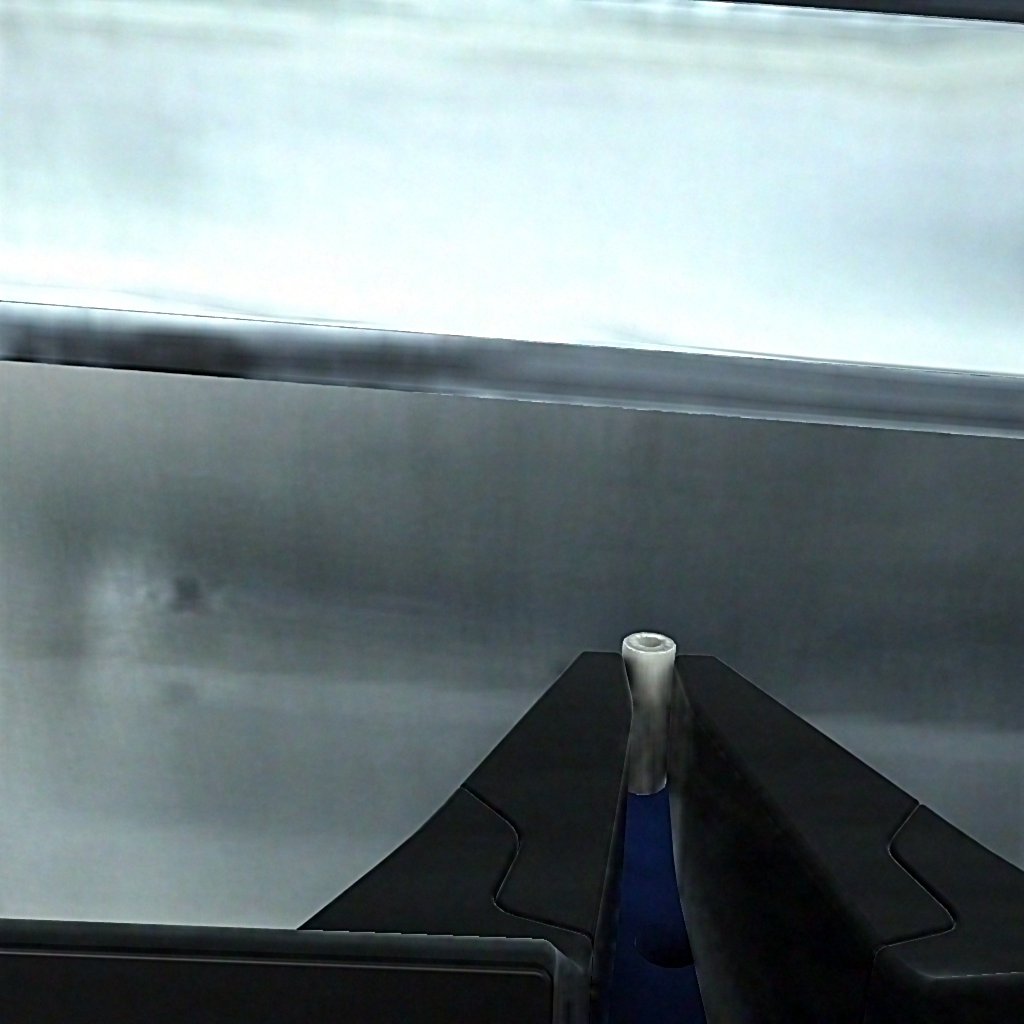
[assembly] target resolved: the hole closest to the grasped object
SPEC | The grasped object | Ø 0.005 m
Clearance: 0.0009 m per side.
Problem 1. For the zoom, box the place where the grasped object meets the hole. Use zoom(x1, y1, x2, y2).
zoom(350, 454, 920, 1024)
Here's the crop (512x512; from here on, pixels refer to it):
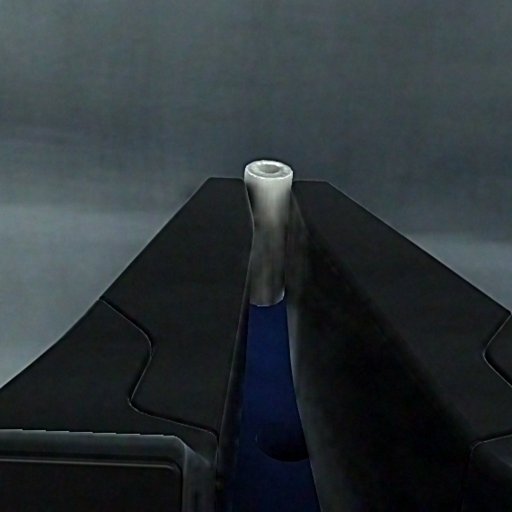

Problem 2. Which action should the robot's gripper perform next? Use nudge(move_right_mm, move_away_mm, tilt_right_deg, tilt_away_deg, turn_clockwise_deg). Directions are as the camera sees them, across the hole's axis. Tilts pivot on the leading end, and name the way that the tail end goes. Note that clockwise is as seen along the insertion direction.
nudge(3.8, -2.4, 0, 1, 0)

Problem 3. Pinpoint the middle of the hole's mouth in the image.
[286, 440]

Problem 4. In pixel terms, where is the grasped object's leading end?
[260, 294]

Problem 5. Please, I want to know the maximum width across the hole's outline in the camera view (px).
62 px

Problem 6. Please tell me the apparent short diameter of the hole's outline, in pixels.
40 px

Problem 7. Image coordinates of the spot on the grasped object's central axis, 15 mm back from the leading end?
[268, 169]

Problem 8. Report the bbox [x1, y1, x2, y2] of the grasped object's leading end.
[238, 282, 283, 307]

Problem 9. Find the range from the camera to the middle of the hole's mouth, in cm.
12.1 cm

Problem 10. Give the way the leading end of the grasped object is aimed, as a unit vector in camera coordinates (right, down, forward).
[-0.02, 0.95, 0.31]

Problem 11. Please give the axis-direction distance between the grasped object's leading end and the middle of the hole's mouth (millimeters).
16.6 mm

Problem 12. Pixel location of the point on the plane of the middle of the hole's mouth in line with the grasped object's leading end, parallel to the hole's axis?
[253, 422]
